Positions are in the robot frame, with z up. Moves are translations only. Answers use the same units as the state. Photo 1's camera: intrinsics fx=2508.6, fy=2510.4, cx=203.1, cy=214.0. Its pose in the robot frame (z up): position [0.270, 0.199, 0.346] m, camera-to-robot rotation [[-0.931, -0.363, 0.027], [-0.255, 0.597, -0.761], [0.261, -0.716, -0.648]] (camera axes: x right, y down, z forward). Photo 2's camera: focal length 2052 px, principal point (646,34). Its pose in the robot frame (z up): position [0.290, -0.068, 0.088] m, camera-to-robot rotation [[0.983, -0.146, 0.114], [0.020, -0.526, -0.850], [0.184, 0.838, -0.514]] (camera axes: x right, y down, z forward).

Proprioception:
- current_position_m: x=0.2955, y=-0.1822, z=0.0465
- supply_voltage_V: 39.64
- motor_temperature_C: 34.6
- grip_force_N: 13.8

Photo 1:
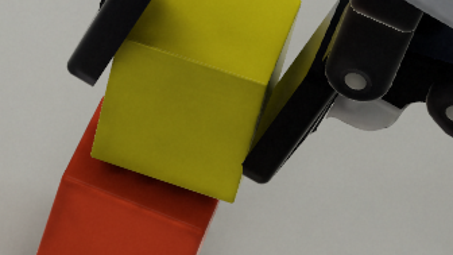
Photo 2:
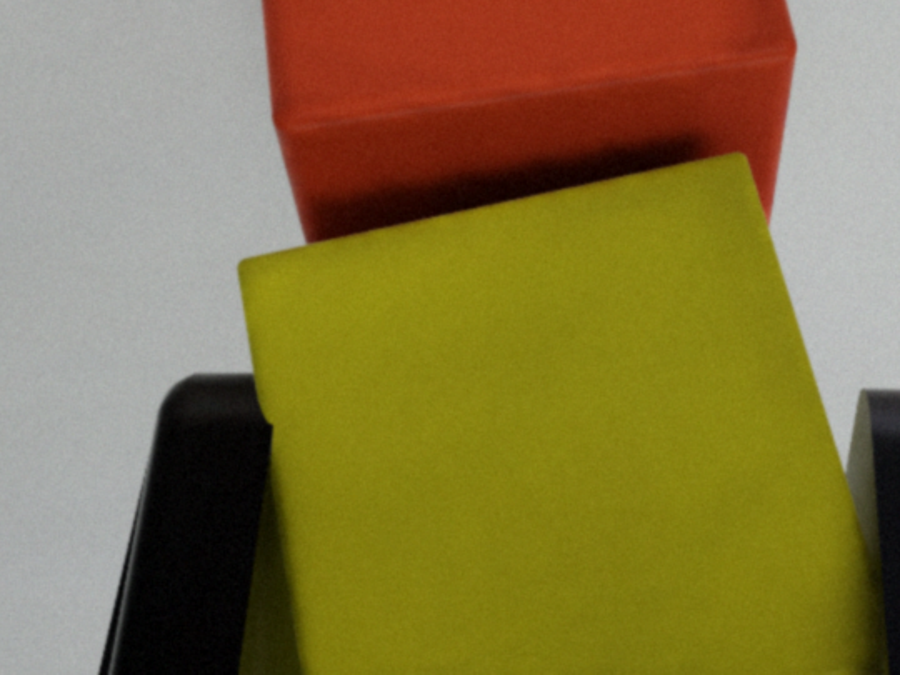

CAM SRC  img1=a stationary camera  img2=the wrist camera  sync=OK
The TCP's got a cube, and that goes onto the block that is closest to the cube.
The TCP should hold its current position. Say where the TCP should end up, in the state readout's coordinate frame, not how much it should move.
x=0.2955, y=-0.1822, z=0.0465
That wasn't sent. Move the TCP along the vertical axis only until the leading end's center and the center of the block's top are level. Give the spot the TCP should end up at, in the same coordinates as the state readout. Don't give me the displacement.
x=0.2955, y=-0.1822, z=0.0429
